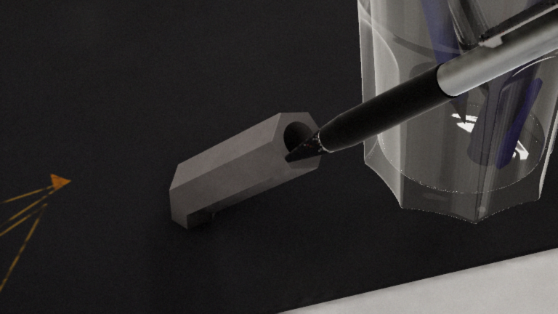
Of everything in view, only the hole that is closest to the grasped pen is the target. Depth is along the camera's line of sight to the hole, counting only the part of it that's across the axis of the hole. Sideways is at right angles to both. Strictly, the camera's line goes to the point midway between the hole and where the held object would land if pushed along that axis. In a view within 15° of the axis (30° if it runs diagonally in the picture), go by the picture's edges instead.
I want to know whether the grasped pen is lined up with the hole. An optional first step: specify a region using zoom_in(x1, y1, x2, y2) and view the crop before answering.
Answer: zoom_in(230, 60, 370, 200)
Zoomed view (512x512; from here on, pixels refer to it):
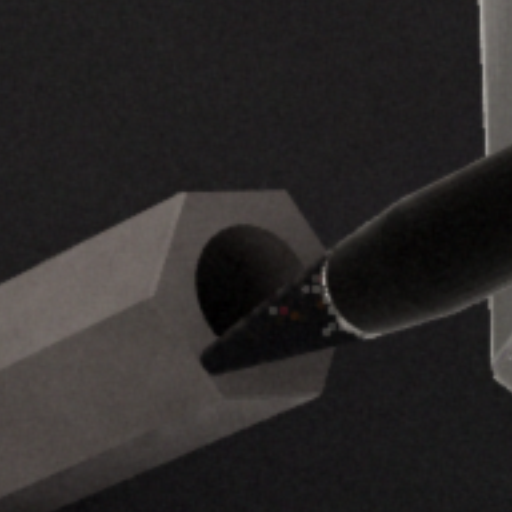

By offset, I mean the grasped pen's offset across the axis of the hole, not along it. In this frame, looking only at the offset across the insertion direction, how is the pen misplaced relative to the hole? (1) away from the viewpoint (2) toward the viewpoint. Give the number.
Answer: 2

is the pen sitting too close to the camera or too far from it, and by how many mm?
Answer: too close to the camera, 7.6 mm

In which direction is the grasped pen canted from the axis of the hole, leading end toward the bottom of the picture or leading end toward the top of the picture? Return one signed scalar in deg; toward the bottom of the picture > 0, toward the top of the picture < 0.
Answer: 1
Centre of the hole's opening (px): (254,292)
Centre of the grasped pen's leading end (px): (211,361)
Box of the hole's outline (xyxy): [195, 225, 312, 360]
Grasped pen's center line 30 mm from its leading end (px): (450,245)
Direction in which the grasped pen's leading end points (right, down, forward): [-0.54, 0.26, 0.80]
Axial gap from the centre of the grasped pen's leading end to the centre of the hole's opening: 1.8 mm
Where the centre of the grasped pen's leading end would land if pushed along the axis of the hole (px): (198,367)
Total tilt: 1 degree
